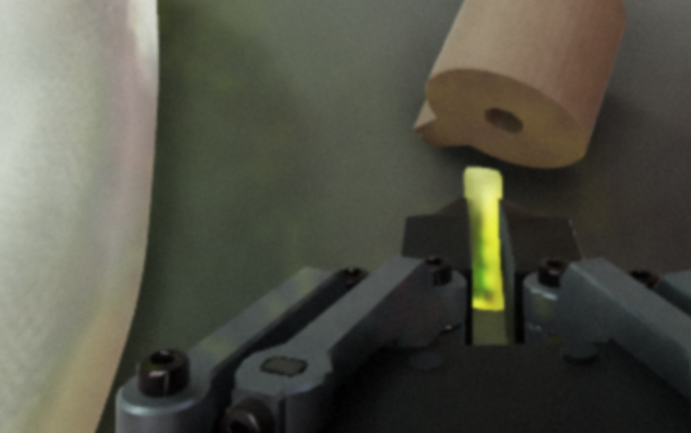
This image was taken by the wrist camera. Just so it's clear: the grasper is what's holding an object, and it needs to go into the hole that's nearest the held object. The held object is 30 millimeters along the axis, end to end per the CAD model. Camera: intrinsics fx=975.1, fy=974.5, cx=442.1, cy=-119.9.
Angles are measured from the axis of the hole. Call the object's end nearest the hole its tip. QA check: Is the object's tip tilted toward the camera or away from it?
The tip is tilted 10.8° toward the camera.
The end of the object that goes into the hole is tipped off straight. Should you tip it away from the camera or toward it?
away
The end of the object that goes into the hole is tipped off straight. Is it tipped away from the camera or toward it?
toward
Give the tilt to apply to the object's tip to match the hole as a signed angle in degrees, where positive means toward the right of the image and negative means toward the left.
+22.6°
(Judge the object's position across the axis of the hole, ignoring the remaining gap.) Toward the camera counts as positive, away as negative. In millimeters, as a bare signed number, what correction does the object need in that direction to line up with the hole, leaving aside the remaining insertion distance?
-6.3
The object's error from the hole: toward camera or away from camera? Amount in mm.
Toward camera, 6.3 mm.
